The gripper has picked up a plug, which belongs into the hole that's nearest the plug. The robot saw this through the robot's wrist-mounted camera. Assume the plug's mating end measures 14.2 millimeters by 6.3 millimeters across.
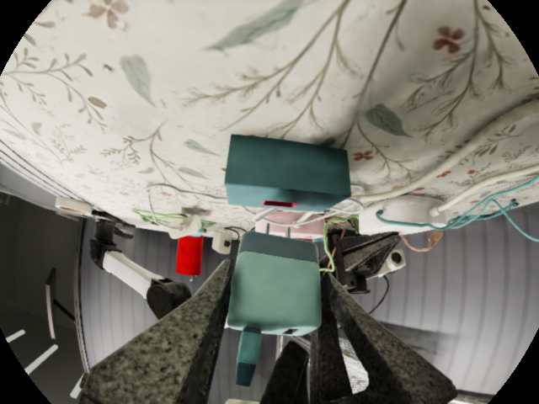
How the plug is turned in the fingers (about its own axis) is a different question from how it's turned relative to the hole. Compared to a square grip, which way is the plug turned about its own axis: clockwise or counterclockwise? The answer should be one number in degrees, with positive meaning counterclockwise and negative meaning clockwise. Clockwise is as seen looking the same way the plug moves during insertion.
-3
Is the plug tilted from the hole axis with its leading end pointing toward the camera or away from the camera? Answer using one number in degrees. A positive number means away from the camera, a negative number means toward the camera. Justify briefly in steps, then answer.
If it were straight, the plug would be seen about 82° from end-on
It's seen about 50° from end-on
Its tail end leans 82 - 50 = 32° toward the camera, so its leading end points away from the camera
So: +32
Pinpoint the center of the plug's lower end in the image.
[277, 227]
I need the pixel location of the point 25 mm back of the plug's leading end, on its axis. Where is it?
[276, 262]
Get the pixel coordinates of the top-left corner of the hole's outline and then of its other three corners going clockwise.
[265, 200], [296, 203], [291, 207], [263, 204]
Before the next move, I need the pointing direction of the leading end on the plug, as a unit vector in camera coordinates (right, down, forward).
[0.06, -0.68, 0.73]
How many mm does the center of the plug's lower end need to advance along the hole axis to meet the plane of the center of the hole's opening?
14.2 mm
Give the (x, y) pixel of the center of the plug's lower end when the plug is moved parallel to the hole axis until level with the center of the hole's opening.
[278, 204]
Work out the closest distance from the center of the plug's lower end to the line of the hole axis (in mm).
1.2
